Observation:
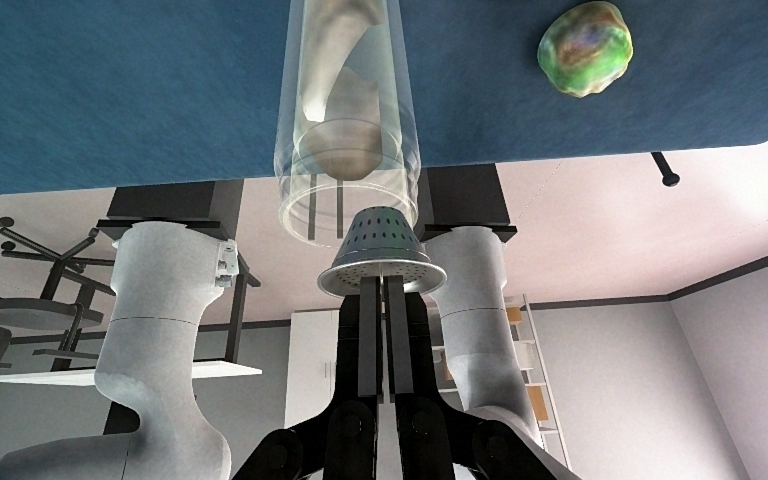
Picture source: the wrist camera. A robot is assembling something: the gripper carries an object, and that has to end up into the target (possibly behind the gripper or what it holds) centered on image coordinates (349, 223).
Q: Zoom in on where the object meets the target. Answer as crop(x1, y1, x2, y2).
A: crop(240, 100, 550, 410)
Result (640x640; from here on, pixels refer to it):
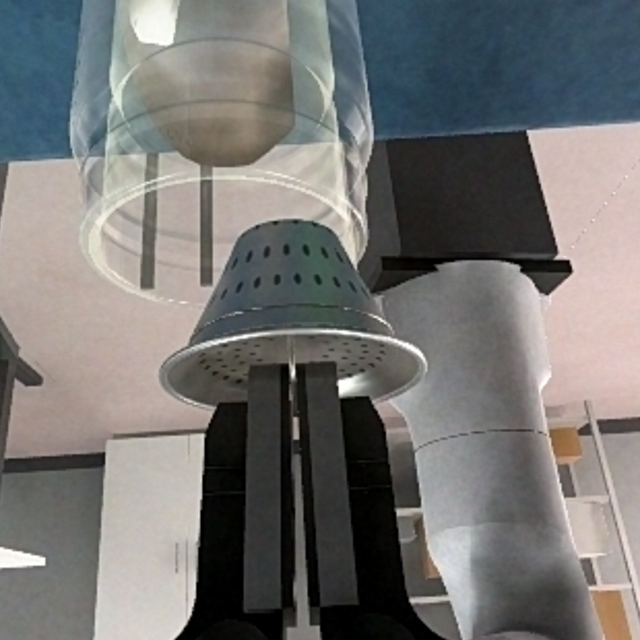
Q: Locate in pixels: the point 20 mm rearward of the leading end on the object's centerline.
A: (291, 343)
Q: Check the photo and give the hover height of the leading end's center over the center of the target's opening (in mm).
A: 0 mm
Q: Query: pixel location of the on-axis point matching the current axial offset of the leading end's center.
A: (227, 256)
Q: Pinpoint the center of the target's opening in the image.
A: (226, 254)
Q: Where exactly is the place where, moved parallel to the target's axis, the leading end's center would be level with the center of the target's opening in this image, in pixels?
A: (287, 244)
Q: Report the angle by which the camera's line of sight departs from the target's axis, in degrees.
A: 61 degrees
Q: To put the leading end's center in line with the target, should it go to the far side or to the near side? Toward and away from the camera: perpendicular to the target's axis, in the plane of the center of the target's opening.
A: far side
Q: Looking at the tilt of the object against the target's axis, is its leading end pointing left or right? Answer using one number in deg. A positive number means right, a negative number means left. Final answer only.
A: 1
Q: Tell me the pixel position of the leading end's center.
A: (287, 246)
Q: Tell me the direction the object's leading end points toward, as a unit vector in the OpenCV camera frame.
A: [-0.05, -0.90, 0.44]
